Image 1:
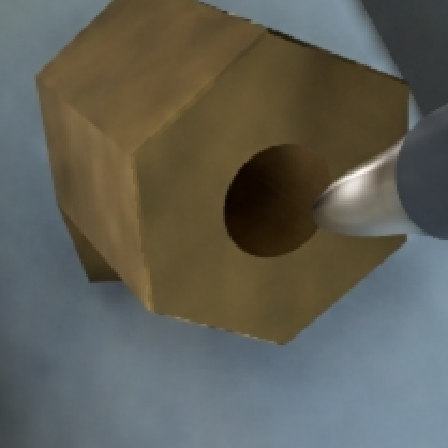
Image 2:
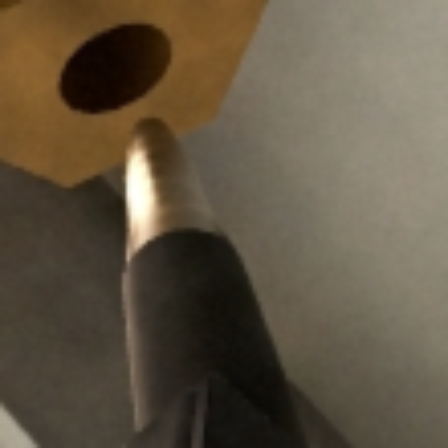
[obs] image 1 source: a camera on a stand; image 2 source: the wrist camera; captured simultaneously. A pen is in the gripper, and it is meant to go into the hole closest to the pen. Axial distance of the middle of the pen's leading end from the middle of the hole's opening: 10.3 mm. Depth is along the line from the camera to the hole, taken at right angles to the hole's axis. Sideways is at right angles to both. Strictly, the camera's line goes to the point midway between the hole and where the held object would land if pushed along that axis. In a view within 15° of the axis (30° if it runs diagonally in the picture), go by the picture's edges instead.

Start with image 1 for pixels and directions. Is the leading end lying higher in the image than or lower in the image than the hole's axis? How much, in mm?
1.9 mm higher

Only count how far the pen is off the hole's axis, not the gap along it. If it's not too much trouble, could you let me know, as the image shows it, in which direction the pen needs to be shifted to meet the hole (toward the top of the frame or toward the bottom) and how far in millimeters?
Toward the bottom of the frame, 1.9 mm

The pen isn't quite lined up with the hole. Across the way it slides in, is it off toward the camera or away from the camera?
toward

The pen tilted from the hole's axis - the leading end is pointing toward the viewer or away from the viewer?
away

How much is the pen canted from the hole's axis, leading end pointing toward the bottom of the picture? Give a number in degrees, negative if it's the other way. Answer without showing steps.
+18

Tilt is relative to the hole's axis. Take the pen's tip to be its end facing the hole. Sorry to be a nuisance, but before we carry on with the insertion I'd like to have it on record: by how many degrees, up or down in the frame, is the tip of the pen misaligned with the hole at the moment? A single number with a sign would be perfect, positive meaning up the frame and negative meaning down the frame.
-18°

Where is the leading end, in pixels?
[328, 212]

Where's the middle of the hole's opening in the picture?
[278, 202]

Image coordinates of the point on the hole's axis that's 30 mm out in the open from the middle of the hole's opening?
[432, 309]

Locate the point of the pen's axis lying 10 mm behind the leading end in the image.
[375, 198]

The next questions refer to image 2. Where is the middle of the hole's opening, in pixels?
[115, 69]

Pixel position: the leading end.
[149, 131]

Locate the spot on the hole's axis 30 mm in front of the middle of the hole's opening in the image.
[250, 300]

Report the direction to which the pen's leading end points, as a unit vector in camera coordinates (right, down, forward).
[-0.04, -0.46, 0.88]

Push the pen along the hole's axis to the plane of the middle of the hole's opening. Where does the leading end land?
[107, 58]

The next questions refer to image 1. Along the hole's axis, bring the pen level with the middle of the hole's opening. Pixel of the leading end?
[282, 182]
